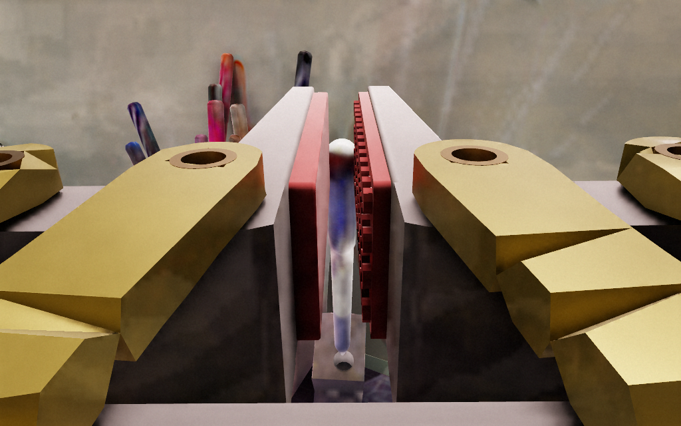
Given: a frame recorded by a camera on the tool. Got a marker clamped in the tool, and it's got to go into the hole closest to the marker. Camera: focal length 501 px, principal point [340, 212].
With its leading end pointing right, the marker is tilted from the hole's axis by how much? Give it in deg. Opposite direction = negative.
0
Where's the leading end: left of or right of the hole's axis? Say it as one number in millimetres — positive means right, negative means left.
0
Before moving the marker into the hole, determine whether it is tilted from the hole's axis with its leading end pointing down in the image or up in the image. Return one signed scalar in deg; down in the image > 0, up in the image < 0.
1
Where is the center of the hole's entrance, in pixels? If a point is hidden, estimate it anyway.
[343, 360]
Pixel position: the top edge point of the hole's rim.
[343, 350]
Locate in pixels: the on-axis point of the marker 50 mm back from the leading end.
[342, 315]
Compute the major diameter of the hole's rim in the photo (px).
21 px
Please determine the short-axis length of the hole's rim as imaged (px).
20 px
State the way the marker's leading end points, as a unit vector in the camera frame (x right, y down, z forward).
[0.00, 0.54, 0.84]
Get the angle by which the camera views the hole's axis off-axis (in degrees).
15°
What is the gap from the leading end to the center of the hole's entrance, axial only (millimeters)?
17 mm
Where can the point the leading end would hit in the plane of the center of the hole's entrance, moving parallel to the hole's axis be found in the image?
[342, 363]
